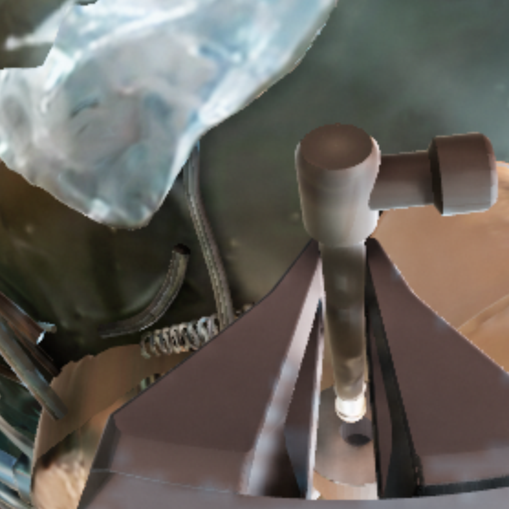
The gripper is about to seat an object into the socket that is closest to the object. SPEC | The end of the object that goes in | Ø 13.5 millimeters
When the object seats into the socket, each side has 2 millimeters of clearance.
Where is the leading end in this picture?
(351, 409)

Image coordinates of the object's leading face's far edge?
(350, 396)

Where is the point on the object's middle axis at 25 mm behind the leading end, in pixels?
(349, 391)

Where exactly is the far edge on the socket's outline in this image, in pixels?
(357, 415)

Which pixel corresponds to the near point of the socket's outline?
(357, 446)

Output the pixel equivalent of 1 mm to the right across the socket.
2.0

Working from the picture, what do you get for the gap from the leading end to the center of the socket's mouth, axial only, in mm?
25.3

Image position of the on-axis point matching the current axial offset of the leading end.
(357, 409)

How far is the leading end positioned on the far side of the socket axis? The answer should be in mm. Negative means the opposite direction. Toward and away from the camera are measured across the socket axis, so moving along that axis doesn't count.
0.1

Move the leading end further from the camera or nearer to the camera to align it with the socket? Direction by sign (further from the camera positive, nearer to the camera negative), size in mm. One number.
-0.1

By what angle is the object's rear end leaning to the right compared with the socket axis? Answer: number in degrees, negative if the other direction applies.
-0.5

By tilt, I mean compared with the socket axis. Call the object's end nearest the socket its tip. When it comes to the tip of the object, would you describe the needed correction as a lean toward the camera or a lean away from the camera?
Toward

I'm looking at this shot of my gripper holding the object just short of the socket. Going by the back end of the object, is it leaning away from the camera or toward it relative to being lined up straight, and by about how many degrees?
Toward the camera, 8.5°

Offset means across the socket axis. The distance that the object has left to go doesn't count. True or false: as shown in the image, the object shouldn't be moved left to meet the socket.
True
